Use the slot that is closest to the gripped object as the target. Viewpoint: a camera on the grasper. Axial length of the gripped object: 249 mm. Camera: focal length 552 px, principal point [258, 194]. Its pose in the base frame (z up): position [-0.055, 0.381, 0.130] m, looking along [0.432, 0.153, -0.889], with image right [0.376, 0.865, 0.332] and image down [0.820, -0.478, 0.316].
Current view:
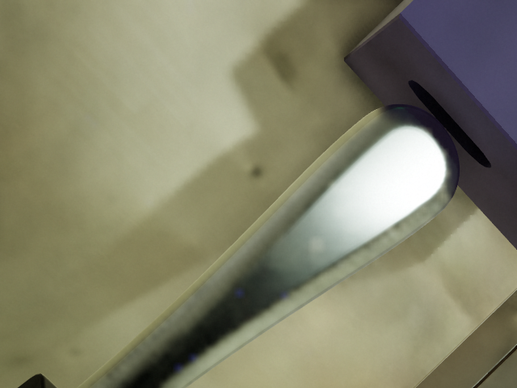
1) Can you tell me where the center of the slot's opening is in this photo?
[449, 124]
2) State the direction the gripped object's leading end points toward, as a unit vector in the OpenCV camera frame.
[0.77, -0.60, 0.20]
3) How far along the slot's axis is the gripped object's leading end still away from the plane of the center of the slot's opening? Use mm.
3.1 mm
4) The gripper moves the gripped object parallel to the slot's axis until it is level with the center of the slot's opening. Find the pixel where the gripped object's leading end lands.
[454, 120]
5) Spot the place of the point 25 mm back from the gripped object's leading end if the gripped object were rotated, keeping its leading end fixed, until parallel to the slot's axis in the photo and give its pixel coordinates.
[358, 214]
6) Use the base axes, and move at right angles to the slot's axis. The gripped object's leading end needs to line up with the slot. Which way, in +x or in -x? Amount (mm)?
+x, 2.0 mm
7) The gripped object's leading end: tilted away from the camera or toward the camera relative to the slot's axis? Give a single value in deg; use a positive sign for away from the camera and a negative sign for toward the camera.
11
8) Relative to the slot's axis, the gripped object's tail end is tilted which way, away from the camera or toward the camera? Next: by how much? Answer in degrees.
toward, 11 degrees
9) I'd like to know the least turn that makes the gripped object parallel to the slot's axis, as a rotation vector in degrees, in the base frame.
[6, 2, 10]
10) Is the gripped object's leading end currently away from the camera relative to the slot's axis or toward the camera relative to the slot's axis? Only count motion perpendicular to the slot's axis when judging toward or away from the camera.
toward
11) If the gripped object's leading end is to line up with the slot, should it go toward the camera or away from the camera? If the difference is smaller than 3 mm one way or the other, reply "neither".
away
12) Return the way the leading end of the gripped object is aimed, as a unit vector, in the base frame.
[-0.11, 0.99, -0.11]
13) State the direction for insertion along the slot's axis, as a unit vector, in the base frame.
[-0.29, 0.96, 0.00]
